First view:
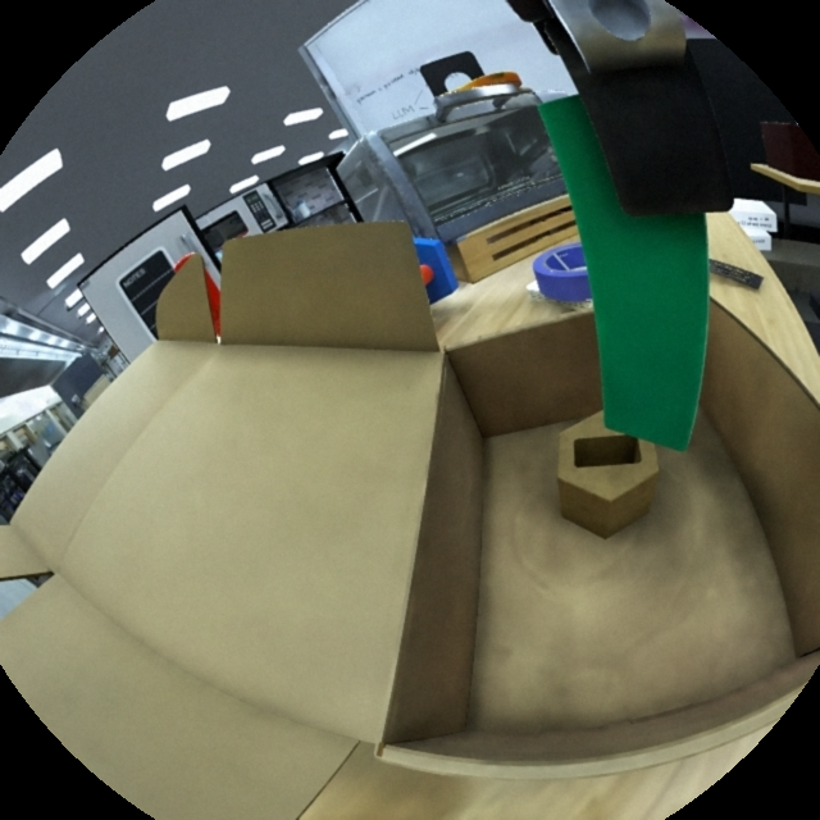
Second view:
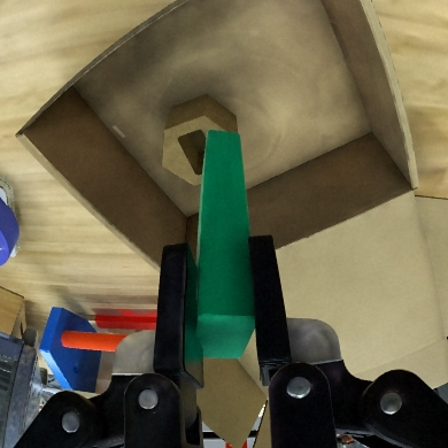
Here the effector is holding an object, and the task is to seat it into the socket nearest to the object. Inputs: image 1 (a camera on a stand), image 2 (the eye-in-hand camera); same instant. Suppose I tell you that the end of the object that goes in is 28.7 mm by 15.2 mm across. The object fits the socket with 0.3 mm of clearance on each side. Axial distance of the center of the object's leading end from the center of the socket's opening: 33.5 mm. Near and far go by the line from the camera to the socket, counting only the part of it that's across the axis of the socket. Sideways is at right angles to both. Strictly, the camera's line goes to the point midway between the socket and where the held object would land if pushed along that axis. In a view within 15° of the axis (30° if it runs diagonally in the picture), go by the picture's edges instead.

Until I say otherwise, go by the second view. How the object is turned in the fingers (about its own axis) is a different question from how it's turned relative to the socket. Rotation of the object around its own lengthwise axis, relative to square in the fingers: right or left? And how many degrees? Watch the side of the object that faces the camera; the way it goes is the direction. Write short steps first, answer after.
Across its leading end, its midline runs from (204, 155) to (235, 159)
Square in the fingers, that would run from (204, 159) to (236, 155)
So it's rolled about 15° right
Answer: Right, 15°
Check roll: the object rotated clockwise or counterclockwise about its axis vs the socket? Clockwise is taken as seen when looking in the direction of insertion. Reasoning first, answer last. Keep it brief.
Across its leading end, its midline runs from (204, 155) to (235, 159)
Matched to the socket, that would run from (205, 162) to (235, 152)
So it's rolled about 28° clockwise
Answer: Clockwise
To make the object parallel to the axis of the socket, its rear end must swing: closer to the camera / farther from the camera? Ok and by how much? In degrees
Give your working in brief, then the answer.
If it were straight, the object would be seen about 33° from end-on
It's seen about 33° from end-on
Its rear end leans 33 - 33 = 0°
Answer: 0°
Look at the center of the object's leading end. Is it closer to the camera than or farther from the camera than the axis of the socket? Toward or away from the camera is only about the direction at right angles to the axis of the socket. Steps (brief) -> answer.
The second view: leading end at (220, 157), socket at (198, 153)
The first view: leading end at (649, 423), socket at (607, 450)
Let g be the gap along the axis, d the offset away from the second view's camera, and s the offset to the right in the second view
s ≈ 11.3 mm
In the second view it looks 1.0 mm out along the axis: 0.53 g + 0.85 d - 0.05 s = 1.0
In the first view it looks 14.4 mm across the axis (right is positive): -0.95 d - 0.32 s = 14.4
Solving: g = 33.4 mm, d = -19.0 mm
Answer: Closer
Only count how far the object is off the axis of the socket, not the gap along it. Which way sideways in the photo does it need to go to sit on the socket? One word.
left
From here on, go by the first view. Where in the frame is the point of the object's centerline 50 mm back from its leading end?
(650, 267)
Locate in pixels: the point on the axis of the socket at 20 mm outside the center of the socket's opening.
(607, 416)
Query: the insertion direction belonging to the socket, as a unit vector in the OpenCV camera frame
[0.40, 0.72, 0.56]
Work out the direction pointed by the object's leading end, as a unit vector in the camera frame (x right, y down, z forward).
[0.40, 0.73, 0.56]
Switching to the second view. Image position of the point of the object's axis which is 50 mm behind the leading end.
(220, 235)
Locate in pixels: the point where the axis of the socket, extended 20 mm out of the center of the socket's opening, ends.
(196, 172)
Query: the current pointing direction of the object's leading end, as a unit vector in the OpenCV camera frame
[-0.05, -0.64, 0.77]
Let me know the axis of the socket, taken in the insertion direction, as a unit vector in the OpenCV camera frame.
[-0.06, -0.63, 0.77]
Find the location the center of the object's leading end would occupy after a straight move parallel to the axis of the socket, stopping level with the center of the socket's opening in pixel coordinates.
(219, 125)
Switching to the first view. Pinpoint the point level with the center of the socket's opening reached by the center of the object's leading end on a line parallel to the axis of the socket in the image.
(640, 484)
